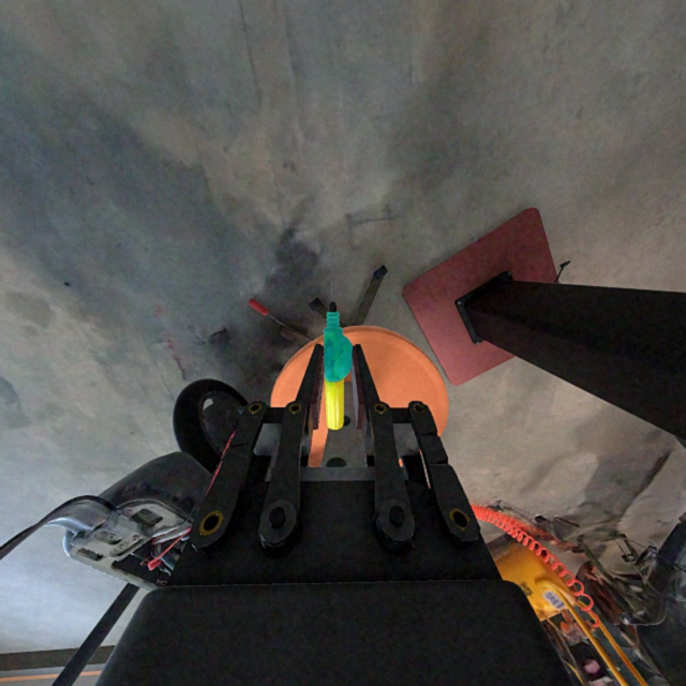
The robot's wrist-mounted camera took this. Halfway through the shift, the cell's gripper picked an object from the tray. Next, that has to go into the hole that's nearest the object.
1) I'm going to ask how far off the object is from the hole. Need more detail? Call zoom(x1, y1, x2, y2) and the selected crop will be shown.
zoom(260, 350, 400, 490)
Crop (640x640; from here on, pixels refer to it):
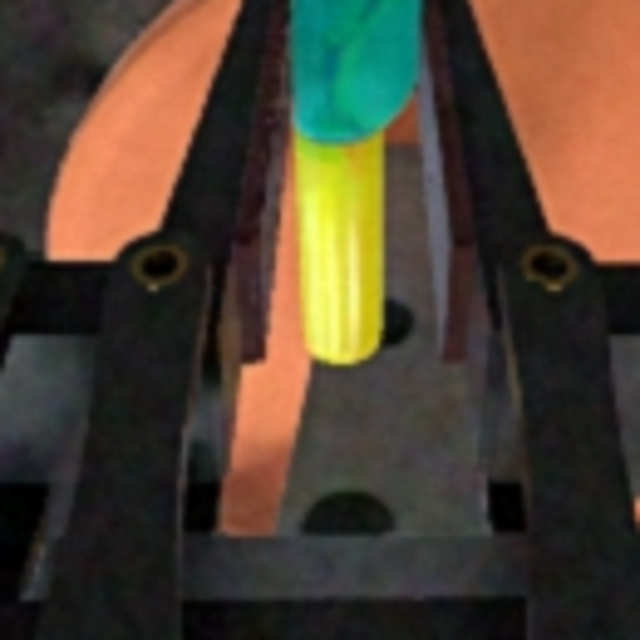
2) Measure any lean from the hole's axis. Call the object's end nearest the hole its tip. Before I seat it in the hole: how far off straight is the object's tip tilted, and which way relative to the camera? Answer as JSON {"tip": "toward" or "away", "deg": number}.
{"tip": "toward", "deg": 4}
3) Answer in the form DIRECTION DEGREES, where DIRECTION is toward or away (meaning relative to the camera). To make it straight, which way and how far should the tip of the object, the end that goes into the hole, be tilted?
away 4
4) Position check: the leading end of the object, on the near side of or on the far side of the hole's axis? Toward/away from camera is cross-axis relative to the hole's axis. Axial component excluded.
Far side
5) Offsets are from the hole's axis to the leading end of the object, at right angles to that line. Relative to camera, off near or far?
Far
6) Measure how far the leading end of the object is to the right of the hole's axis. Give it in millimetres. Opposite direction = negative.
0.5
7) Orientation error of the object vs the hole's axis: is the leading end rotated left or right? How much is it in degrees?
Left, 1°
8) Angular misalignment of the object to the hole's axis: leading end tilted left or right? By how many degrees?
Left, 1°
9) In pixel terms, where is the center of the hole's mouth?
(348, 530)
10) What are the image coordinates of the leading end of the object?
(343, 348)
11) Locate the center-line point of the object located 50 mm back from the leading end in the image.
(338, 122)
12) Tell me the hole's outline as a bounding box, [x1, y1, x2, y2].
[300, 489, 395, 575]
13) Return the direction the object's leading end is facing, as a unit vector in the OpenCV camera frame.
[0.01, 0.96, 0.27]
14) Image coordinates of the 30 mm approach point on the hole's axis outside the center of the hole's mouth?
(343, 415)
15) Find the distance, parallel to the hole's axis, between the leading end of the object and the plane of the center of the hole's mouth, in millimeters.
34.6 mm
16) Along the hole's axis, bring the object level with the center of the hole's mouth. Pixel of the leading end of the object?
(348, 478)
